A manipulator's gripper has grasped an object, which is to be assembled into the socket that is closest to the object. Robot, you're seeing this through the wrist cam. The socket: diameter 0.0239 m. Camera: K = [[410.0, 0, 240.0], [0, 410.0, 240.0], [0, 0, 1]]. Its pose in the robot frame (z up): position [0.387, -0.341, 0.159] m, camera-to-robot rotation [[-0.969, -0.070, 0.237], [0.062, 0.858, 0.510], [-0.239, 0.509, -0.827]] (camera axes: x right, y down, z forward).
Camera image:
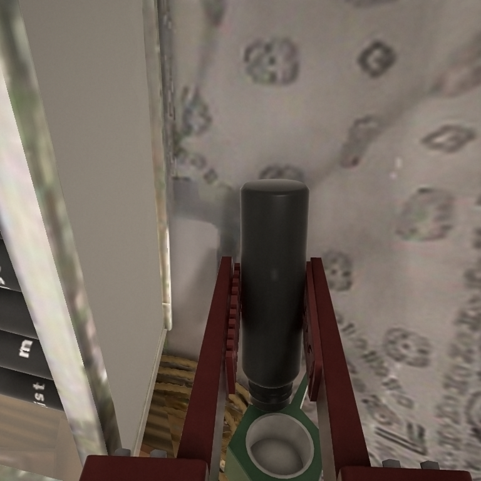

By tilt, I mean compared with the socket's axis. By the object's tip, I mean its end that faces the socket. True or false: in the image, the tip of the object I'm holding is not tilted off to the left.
True

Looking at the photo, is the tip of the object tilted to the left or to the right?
To the right.

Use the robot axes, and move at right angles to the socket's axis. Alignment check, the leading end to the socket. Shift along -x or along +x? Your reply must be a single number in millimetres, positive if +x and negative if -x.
-7.1

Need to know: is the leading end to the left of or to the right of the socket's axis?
Left

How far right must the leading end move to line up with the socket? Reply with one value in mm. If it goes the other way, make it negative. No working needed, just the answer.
7.5

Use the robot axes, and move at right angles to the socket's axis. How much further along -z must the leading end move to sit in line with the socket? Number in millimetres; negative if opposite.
-12.7

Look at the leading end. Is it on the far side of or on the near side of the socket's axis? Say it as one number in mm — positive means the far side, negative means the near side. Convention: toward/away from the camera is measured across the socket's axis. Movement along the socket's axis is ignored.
12.5

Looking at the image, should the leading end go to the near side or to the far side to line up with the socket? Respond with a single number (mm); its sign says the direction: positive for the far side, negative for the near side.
-12.5

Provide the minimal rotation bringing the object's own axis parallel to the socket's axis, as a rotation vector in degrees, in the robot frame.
[-12, 2, -9]

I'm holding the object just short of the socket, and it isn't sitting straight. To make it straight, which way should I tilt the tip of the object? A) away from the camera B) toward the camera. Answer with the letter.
A

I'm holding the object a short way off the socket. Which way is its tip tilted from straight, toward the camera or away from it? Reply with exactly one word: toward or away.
toward

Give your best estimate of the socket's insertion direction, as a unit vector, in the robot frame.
[0.16, 0.99, 0.00]

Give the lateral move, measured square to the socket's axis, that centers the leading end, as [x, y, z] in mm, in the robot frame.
[-7.1, 1.1, 12.7]
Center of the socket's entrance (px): (279, 443)
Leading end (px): (270, 398)
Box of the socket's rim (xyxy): [248, 415, 310, 475]
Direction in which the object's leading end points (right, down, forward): [0.01, 0.94, 0.33]
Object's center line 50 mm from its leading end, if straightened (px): (289, 304)
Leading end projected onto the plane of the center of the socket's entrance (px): (267, 410)
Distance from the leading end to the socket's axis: 14.6 mm
